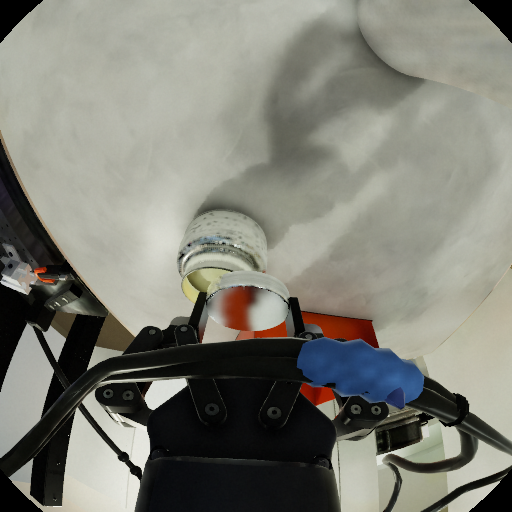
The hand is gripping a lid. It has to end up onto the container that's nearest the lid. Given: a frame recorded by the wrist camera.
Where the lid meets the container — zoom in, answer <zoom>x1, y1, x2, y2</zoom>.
<zoom>130, 200, 340, 410</zoom>
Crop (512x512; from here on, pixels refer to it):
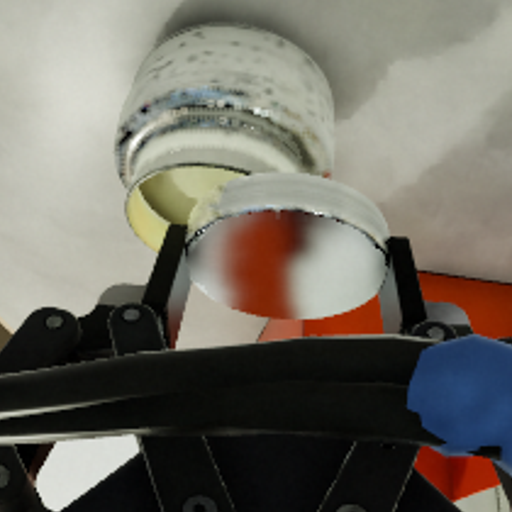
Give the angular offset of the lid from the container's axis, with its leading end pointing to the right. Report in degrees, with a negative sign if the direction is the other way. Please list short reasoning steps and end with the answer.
Leading end at (287, 238)
10 mm back along its center line: (286, 265)
If it were straight, that would be at (286, 265)
The difference has a component of 0.4 px to the left
At about 3.29 px/mm, that's 0.4 / 3.29 = 0.1 mm
Its tail end leans asin(0.1 / 10) = 1° that way, so its leading end points to the right
Final answer: 1
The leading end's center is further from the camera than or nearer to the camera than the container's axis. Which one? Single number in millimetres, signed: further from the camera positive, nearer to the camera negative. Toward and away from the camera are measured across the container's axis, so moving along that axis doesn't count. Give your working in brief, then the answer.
Leading end at (287, 238), container at (212, 225)
Gap along the axis ≈ 4.9 mm
Pushed straight on, it lands at (288, 226)
Its miss has a component of 7.8 px nearer to the camera
Scale that way ≈ 1.83 px/mm
Offset = 7.8 / 1.83 = 4.3 mm
Final answer: -4.3
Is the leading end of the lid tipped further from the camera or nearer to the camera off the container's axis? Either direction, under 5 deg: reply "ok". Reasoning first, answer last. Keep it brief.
If it were straight, the lid would be seen about 55° from end-on
It's seen about 54° from end-on
Its tail end leans 55 - 54 = 1° nearer to the camera, so its leading end points further from the camera
Final answer: ok
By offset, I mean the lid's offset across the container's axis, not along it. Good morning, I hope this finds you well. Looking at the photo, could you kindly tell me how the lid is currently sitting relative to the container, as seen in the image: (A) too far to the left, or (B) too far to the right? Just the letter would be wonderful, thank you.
B
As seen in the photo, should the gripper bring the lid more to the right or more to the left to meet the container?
It should bring it more to the left.
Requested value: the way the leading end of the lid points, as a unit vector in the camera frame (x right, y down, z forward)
[0.03, -0.69, 0.72]
